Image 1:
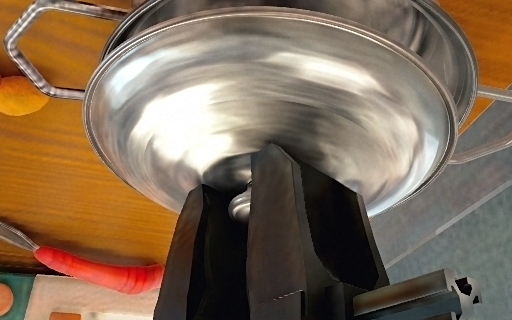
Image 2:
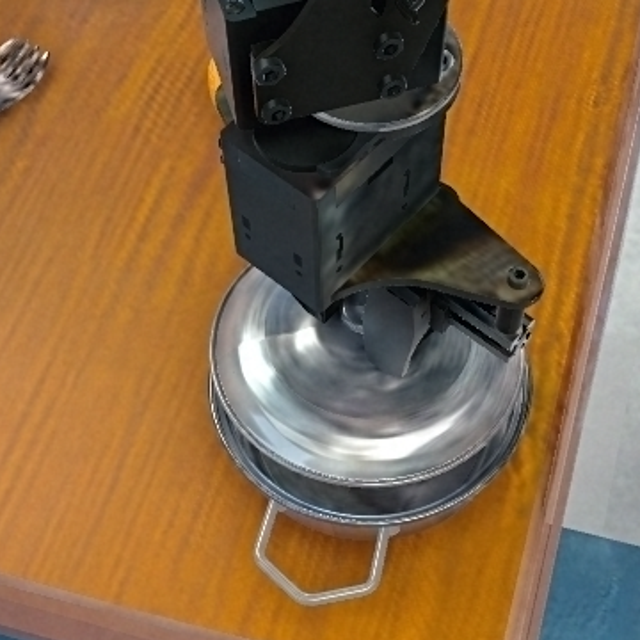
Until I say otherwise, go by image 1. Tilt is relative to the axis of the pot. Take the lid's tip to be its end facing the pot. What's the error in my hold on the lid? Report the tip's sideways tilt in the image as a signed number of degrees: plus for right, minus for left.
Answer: 2°

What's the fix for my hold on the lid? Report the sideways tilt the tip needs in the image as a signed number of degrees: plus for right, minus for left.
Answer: -2°

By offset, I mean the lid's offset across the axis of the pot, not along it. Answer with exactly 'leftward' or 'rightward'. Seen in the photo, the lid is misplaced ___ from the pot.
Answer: leftward

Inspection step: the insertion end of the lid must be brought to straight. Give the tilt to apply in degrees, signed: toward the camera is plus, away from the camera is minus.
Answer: 2°

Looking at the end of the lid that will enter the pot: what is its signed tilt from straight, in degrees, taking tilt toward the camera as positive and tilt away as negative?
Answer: -2°
